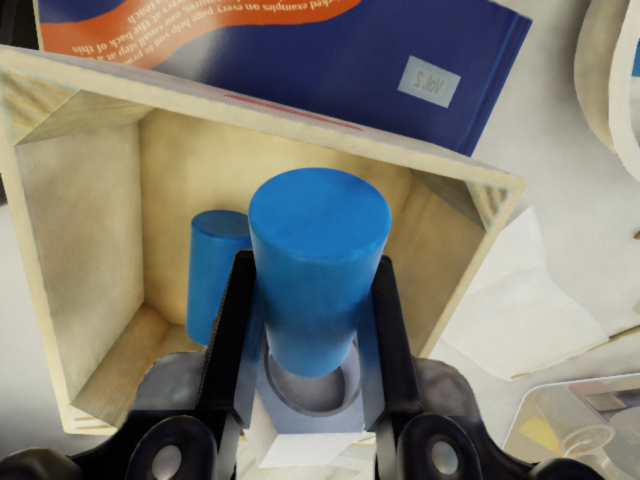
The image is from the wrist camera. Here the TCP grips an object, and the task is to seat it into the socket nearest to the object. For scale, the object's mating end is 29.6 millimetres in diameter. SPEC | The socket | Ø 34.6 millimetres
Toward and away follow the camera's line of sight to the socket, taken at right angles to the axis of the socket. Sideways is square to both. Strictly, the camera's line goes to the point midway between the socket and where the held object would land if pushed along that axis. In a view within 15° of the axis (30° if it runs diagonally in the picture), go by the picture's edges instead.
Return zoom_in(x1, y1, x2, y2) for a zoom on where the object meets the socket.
zoom_in(190, 80, 560, 450)
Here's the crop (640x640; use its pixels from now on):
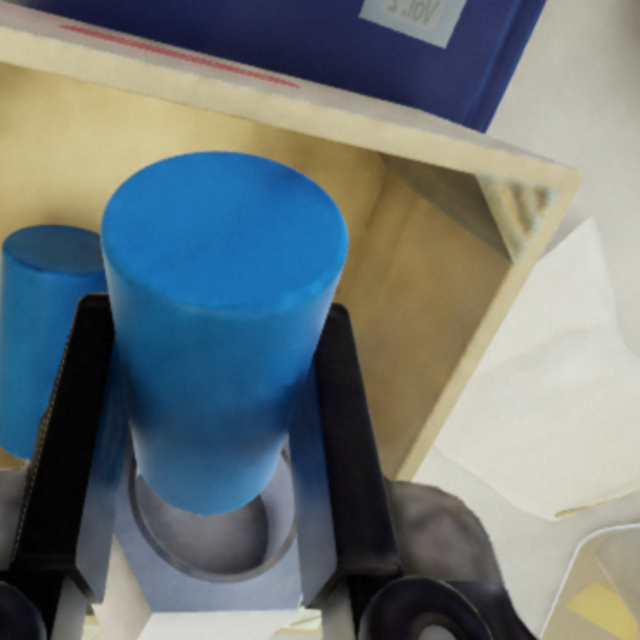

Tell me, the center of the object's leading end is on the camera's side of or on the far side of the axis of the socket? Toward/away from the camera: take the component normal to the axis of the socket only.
far side

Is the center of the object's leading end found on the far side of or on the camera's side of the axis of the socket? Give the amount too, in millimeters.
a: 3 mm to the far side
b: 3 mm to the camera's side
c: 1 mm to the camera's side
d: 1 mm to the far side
a

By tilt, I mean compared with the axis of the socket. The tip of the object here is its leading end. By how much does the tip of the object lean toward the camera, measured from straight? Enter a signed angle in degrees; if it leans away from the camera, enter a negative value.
-9.4°

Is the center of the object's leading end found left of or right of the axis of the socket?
left

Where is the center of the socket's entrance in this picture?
(217, 483)

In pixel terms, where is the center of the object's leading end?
(207, 441)

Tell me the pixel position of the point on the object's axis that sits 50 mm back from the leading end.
(220, 273)

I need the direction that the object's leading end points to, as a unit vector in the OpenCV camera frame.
[-0.06, 0.69, 0.72]

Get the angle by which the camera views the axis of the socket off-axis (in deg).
29.4°

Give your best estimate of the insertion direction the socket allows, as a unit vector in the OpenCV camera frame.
[-0.26, 0.72, 0.64]

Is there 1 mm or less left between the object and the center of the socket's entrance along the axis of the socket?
no

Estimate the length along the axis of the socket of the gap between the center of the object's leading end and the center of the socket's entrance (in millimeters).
8 mm

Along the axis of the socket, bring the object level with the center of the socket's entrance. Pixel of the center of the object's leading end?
(198, 459)
